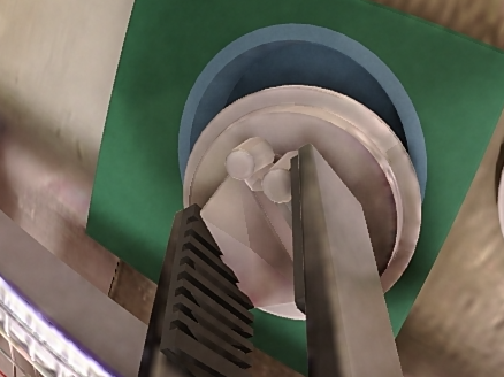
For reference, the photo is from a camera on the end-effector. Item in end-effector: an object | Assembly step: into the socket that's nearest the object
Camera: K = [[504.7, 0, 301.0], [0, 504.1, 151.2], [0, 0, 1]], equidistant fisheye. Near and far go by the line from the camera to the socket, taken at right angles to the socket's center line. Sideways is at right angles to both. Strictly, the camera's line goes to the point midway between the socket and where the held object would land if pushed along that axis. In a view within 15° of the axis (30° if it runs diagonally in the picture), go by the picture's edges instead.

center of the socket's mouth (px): x=288, y=163
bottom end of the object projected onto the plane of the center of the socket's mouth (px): x=312, y=198
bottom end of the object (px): x=299, y=206
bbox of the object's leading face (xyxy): [189, 85, 421, 313]
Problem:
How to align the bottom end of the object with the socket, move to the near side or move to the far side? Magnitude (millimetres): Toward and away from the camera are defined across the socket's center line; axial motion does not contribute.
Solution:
2.0 mm to the far side
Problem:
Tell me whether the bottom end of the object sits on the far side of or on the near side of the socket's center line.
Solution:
near side
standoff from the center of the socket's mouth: 9.7 mm
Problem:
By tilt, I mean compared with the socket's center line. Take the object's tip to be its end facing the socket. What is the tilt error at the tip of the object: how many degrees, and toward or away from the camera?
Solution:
8° away from the camera
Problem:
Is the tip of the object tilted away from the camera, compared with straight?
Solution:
Yes
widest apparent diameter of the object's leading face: 238 px
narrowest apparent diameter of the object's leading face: 220 px
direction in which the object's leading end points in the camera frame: [0.24, -0.20, 0.95]
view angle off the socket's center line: 27°
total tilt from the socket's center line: 10°
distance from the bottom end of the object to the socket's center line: 12.7 mm
